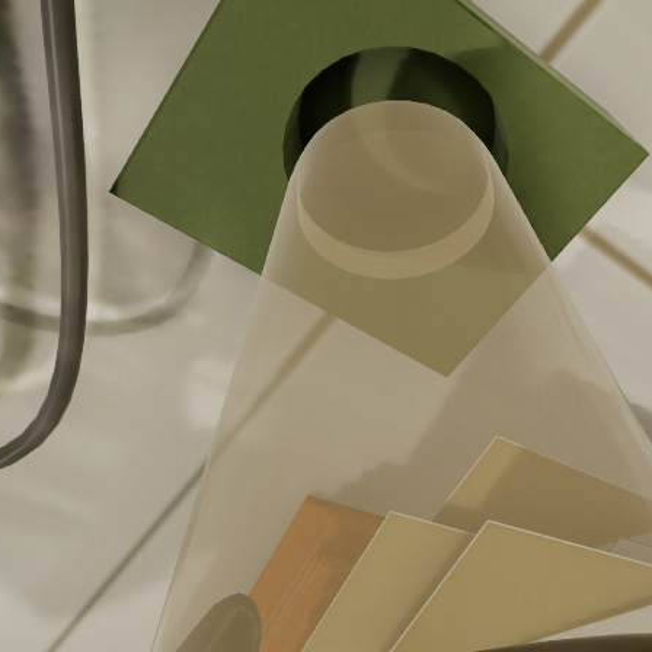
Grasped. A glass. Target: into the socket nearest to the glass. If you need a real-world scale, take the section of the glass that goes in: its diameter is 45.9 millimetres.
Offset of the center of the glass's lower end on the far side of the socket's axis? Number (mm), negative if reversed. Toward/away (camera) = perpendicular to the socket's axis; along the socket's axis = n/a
2.8
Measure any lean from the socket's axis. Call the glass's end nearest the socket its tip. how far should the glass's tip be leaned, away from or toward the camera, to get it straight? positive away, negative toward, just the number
+16°
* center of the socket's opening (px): (397, 160)
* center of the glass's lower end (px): (395, 183)
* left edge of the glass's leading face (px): (294, 185)
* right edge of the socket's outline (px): (508, 165)
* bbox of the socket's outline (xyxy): [283, 45, 508, 258]
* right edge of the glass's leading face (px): (489, 181)
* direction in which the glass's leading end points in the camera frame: [-0.15, -0.68, 0.72]
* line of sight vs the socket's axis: 20 deg
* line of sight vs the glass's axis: 38 deg
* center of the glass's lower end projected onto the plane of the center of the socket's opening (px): (395, 173)
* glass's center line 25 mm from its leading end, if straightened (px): (393, 239)
